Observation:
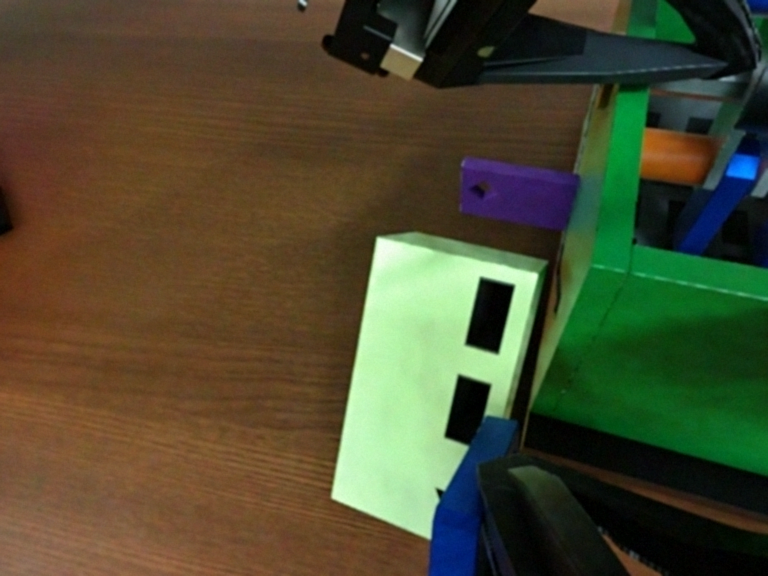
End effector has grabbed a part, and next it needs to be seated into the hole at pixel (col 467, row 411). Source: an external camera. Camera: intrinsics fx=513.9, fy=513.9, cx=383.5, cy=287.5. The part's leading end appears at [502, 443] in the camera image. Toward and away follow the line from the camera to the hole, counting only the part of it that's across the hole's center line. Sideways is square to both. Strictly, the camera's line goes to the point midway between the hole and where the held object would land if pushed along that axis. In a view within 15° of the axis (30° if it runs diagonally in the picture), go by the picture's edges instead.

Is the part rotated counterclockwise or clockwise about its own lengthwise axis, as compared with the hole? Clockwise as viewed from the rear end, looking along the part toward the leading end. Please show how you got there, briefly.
Across its leading end, its midline runs from [486, 439] to [518, 446]
Matched to the hole, that would run from [486, 437] to [518, 448]
So it's rolled about 8° counterclockwise
Answer: counterclockwise
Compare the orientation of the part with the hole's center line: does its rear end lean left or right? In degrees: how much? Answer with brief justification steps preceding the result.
Leading end at [502, 443]
50 mm back along its center line: [454, 558]
If it were straight, that would be at [460, 558]
The difference has a component of 5.8 px left
At about 5.93 px/mm, that's 5.8 / 5.93 = 1.0 mm
Its rear end leans asin(1.0 / 50) = 1° that way, so its leading end points right
Answer: 1 degree left
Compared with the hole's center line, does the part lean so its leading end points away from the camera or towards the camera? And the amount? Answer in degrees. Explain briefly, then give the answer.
Leading end at [502, 443]
50 mm back along its center line: [454, 558]
If it were straight, that would be at [460, 558]
The difference has a component of 3.8 px away from the camera
At about 4.73 px/mm, that's 3.8 / 4.73 = 0.8 mm
Its rear end leans asin(0.8 / 50) = 1° that way, so its leading end points towards the camera
Answer: 1 degree towards
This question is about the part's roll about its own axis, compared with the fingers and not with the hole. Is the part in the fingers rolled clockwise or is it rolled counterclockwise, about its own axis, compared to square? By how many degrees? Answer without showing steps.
1 degree clockwise
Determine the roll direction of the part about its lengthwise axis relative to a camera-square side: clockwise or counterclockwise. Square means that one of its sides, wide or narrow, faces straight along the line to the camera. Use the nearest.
counterclockwise
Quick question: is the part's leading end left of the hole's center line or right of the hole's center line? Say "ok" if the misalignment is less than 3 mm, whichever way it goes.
right
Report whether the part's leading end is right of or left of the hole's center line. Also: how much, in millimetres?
12.0 mm right
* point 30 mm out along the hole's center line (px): [439, 457]
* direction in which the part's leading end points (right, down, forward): [0.38, -0.14, 0.91]
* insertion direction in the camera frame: [0.36, -0.14, 0.92]
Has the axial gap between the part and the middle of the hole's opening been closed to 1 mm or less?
no
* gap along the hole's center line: 5.5 mm
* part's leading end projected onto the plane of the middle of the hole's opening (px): [505, 434]
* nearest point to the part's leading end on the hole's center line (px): [462, 418]
